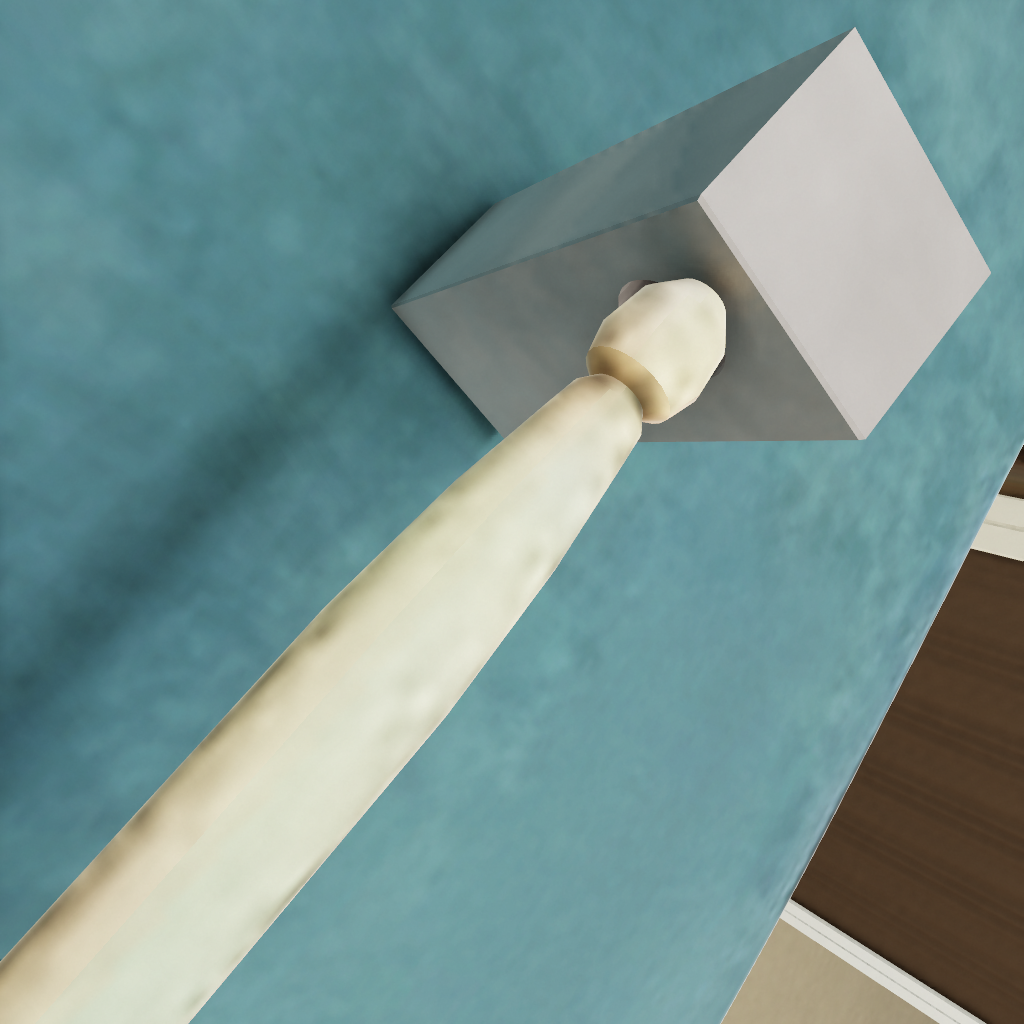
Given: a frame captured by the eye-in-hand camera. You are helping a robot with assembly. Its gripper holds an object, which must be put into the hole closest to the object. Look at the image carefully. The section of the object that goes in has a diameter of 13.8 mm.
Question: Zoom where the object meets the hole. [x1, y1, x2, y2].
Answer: [410, 0, 950, 540]
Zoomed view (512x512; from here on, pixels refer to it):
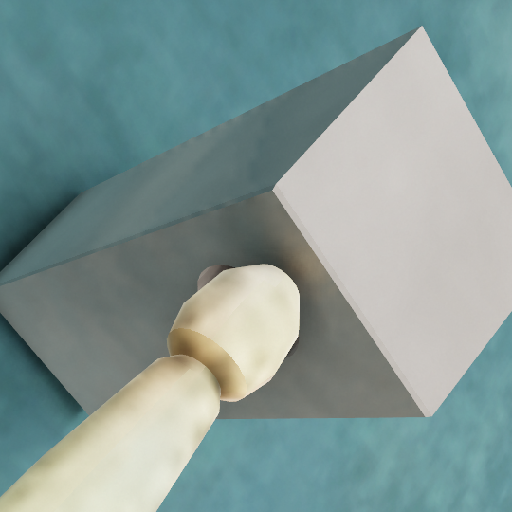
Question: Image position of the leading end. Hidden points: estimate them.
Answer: [283, 277]
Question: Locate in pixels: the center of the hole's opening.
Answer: [246, 313]
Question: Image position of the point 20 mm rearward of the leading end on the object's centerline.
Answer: [185, 388]
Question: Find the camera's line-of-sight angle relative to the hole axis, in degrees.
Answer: 59°
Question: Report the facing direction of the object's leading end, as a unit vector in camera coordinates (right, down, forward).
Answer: [0.63, -0.72, 0.30]
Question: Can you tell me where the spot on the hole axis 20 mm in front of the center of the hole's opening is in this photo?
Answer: [158, 414]
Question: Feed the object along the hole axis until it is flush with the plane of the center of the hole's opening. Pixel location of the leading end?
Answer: [288, 271]
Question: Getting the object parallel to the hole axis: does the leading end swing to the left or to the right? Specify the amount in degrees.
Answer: 0°
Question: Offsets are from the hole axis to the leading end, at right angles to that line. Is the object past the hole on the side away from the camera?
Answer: No
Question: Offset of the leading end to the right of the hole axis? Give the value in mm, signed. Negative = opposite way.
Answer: 0
